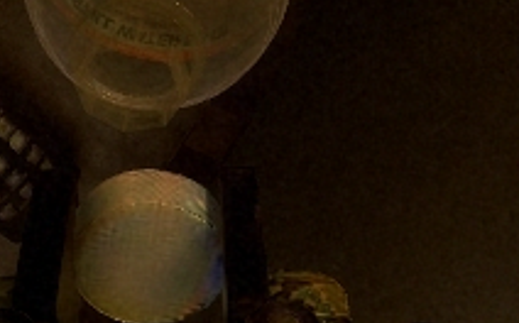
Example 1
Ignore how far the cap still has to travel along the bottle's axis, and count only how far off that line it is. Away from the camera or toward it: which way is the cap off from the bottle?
away
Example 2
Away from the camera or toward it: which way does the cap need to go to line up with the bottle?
toward
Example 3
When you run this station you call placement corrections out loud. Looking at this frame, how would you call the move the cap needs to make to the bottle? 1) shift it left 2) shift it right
1
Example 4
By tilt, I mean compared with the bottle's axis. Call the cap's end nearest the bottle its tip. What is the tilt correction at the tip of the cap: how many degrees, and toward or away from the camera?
9° toward the camera
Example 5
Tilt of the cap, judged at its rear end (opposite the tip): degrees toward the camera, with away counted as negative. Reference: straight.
9°
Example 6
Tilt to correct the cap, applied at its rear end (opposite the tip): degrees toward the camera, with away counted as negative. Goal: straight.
-9°
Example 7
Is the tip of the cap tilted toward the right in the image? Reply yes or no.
no
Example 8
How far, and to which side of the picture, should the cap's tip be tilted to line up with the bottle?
5° to the right
